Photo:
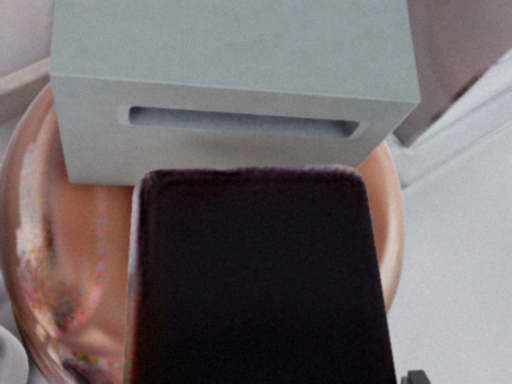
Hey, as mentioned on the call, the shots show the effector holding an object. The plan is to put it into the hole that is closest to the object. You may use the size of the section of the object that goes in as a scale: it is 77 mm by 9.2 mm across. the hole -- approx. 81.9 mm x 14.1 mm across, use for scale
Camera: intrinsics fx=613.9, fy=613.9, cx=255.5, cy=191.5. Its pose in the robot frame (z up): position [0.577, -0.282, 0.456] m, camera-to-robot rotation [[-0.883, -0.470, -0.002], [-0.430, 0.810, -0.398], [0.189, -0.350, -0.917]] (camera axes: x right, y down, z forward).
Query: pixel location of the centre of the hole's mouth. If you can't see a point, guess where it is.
[246, 123]

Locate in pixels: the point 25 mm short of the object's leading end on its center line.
[252, 238]

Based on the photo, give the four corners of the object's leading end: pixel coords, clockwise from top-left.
[145, 168], [350, 161], [346, 174], [149, 181]

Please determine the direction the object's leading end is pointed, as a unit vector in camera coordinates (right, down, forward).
[-0.05, -0.87, 0.48]

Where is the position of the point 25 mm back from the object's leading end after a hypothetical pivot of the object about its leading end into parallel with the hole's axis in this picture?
[251, 242]

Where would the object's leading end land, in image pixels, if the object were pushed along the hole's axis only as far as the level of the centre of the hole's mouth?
[246, 119]

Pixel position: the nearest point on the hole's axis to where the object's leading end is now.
[248, 174]

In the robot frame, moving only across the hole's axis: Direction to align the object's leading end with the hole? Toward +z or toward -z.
-z

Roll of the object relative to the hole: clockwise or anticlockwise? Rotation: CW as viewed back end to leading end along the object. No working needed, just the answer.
Anticlockwise

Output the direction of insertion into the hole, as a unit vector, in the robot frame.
[0.47, -0.88, 0.00]

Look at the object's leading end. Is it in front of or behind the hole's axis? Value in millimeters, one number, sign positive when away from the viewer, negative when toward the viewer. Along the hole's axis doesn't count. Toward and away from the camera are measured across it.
-2.6

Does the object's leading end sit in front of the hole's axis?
Yes

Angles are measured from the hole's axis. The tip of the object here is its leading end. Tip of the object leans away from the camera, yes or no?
Yes

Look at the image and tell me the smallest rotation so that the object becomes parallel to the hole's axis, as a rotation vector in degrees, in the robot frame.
[-7, -4, 1]

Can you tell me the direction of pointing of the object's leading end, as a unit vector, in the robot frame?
[0.45, -0.88, -0.15]

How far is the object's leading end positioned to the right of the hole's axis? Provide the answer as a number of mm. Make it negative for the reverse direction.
0.2
